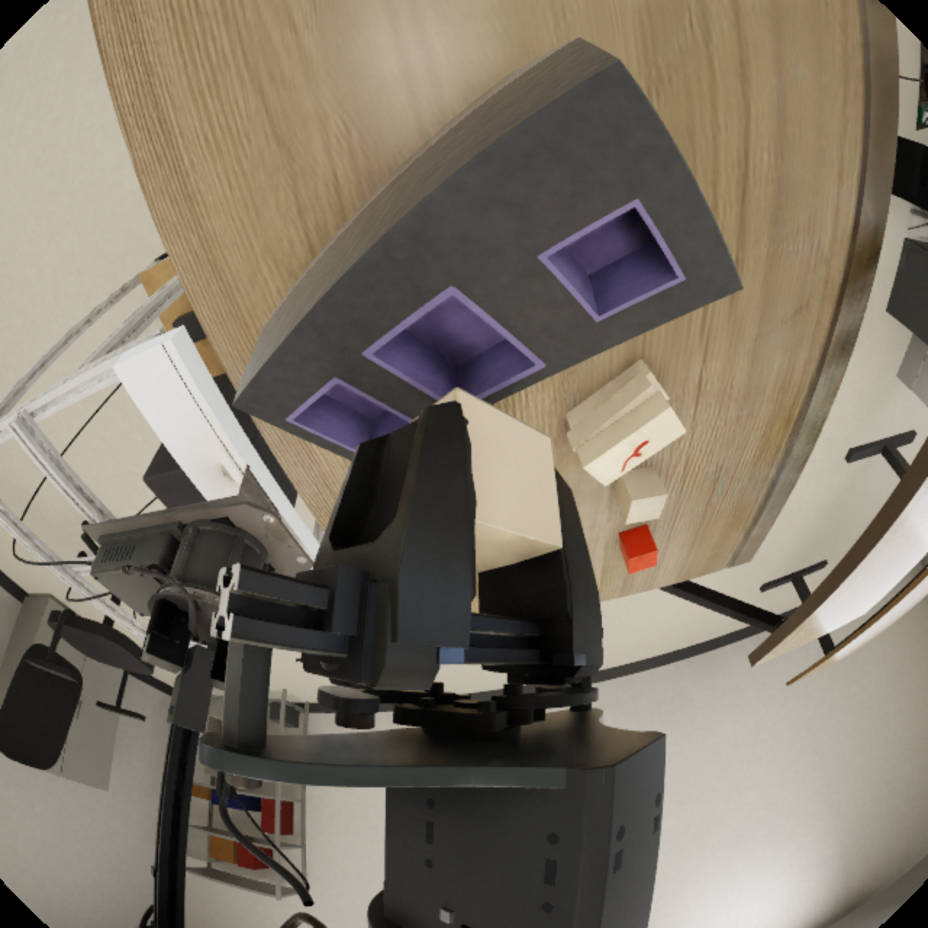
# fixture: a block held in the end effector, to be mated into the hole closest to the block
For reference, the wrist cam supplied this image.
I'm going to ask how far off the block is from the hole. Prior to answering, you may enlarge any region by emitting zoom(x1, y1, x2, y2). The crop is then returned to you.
zoom(270, 250, 650, 630)
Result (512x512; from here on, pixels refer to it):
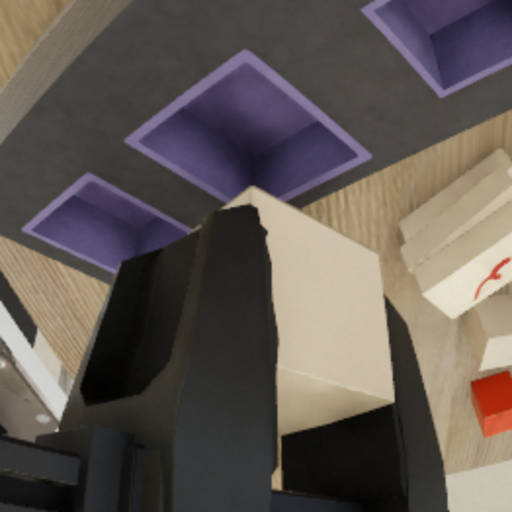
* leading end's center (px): (265, 253)
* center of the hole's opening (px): (248, 146)
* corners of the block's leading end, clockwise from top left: (154, 257), (250, 180), (379, 250), (276, 306)
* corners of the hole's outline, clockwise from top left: (137, 141), (245, 60), (360, 155), (251, 211)
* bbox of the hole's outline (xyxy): [137, 60, 360, 211]
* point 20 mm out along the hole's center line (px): (242, 226)
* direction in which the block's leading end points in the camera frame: [-0.01, -0.87, 0.49]
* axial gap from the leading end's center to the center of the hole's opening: 26 mm
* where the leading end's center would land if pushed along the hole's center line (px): (270, 146)

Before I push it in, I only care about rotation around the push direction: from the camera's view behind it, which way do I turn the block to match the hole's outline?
Clockwise

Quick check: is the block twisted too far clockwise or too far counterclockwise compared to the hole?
counterclockwise

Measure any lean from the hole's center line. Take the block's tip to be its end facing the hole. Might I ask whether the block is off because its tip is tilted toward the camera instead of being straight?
No

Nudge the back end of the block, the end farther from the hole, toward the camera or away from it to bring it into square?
Away from it

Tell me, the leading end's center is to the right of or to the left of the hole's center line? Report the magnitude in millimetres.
5 mm right

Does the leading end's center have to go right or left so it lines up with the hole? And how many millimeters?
5 mm left

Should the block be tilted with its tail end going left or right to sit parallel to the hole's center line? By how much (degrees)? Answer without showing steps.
3 degrees left

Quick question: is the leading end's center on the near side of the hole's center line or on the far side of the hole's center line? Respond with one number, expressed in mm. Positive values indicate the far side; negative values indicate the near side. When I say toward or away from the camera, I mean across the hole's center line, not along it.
0
